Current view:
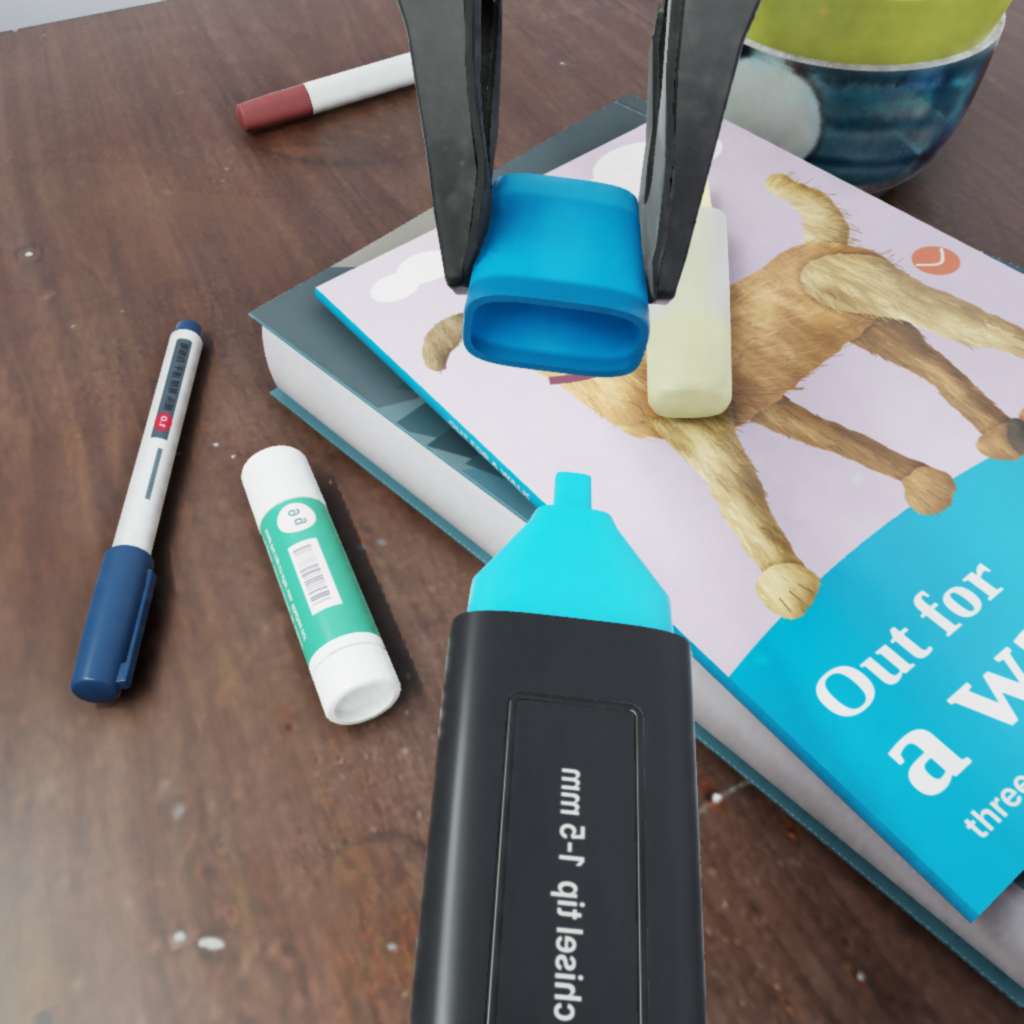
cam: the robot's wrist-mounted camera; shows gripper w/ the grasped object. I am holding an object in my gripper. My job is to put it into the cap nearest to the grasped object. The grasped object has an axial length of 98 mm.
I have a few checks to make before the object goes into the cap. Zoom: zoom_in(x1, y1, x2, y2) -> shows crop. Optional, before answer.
zoom_in(260, 100, 770, 610)
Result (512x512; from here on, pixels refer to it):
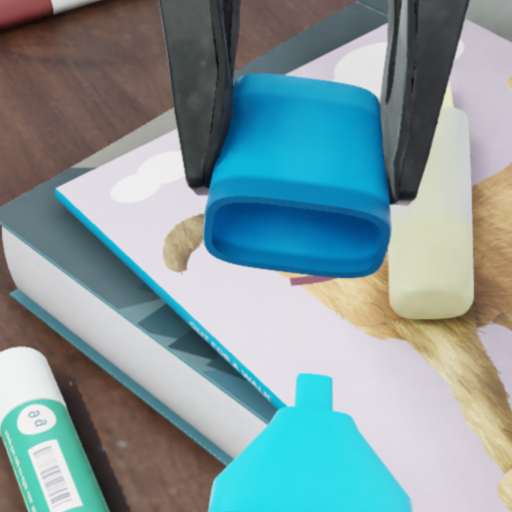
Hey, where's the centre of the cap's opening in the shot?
(296, 238)
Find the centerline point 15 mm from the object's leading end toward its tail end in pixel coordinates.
(311, 472)
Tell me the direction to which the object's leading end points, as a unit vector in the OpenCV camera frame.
[0.06, -0.80, 0.59]
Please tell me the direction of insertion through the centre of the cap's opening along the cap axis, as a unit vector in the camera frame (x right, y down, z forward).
[0.07, -0.78, 0.62]
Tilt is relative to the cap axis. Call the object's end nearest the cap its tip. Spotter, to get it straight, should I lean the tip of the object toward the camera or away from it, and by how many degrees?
Away from the camera, 2°
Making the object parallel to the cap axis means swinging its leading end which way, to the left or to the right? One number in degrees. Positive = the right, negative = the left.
0
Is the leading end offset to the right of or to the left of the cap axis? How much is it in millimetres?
3 mm right
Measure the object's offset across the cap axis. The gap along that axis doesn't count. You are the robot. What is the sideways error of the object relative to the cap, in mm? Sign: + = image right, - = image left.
+3 mm
